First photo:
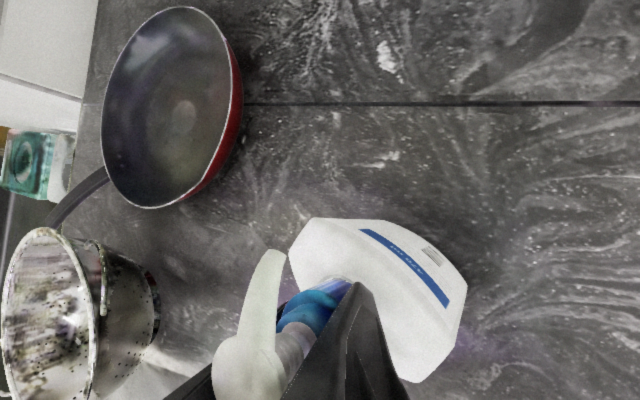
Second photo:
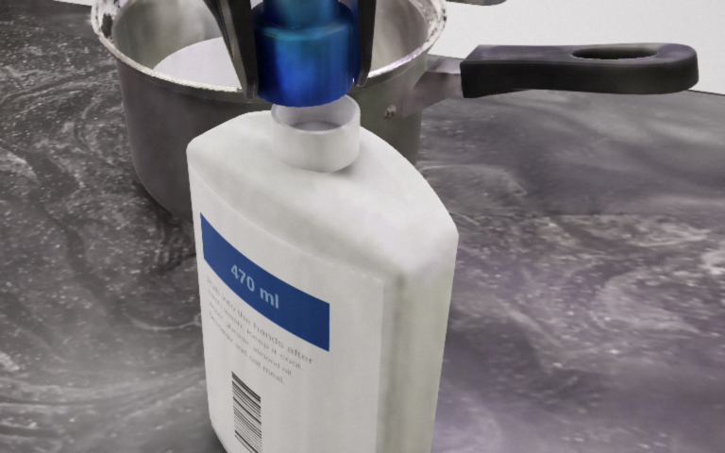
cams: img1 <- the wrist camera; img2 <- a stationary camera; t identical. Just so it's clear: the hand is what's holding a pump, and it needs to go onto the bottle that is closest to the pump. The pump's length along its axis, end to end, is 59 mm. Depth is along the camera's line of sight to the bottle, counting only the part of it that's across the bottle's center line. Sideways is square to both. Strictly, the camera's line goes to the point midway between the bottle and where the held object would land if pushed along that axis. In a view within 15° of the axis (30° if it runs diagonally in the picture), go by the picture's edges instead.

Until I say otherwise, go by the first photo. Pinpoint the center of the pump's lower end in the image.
(338, 316)
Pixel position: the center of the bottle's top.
(336, 304)
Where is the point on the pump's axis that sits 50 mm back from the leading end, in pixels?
(262, 367)
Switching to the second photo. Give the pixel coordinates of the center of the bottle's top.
(315, 109)
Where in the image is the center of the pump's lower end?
(301, 82)
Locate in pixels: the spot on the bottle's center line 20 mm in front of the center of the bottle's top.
(315, 48)
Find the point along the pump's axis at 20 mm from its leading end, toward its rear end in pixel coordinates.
(300, 19)
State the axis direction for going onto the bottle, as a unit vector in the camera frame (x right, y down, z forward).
[-0.02, 0.79, 0.61]
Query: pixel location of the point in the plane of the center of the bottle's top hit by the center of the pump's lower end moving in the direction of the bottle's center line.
(301, 104)
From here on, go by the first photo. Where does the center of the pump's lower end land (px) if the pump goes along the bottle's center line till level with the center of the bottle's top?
(346, 311)
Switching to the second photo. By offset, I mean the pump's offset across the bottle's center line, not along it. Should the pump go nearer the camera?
Yes
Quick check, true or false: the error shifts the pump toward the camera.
False
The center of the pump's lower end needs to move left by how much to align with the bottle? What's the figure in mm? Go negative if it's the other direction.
-4.0
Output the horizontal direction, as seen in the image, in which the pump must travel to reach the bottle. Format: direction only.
right
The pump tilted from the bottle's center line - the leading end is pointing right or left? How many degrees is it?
0°
